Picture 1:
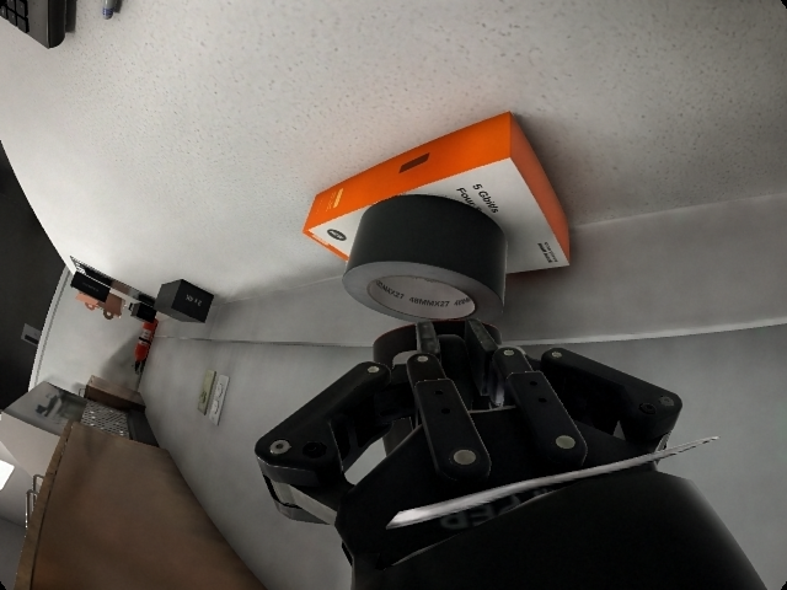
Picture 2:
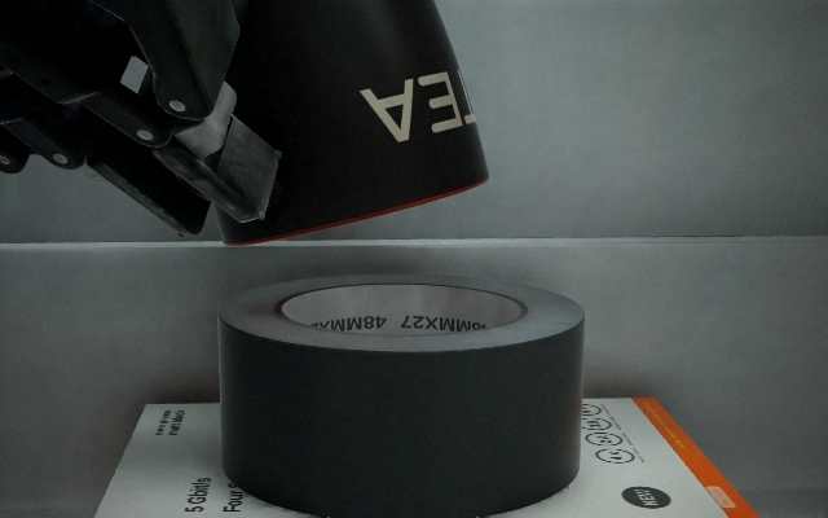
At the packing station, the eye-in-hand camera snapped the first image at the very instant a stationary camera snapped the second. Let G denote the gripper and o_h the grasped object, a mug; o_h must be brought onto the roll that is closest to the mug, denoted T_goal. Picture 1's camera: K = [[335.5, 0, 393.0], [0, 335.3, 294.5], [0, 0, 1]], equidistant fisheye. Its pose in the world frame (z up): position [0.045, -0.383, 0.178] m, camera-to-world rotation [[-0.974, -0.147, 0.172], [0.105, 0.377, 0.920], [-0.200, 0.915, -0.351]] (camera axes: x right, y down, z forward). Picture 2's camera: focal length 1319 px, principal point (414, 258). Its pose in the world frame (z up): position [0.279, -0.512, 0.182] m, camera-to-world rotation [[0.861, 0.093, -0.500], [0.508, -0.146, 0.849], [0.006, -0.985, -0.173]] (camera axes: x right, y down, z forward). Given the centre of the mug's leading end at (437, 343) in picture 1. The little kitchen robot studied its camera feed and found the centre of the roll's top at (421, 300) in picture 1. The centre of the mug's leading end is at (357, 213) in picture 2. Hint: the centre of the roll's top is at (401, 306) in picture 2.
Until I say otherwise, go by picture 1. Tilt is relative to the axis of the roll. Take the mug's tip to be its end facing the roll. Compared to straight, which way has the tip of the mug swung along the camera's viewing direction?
Away from the camera
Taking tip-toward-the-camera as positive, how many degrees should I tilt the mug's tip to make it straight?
5 degrees
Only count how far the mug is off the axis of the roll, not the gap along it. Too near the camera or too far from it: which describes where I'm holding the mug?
Too near the camera.
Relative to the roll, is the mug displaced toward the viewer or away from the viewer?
Toward the viewer
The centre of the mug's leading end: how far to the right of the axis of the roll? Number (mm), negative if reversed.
+16.1
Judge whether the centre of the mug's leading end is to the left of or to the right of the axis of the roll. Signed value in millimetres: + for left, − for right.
-16.1
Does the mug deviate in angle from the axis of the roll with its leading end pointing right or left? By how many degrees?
Left, 14°
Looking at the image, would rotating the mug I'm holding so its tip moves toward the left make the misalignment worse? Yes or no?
Yes
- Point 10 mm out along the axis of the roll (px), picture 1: (419, 313)
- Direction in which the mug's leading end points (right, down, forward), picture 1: [-0.04, -0.90, 0.44]
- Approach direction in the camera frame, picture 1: [0.20, -0.91, 0.35]
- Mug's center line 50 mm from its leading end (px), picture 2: (319, 60)
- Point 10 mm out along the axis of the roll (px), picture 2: (401, 276)
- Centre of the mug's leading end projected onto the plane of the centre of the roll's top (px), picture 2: (357, 301)
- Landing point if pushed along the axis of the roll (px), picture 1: (443, 303)
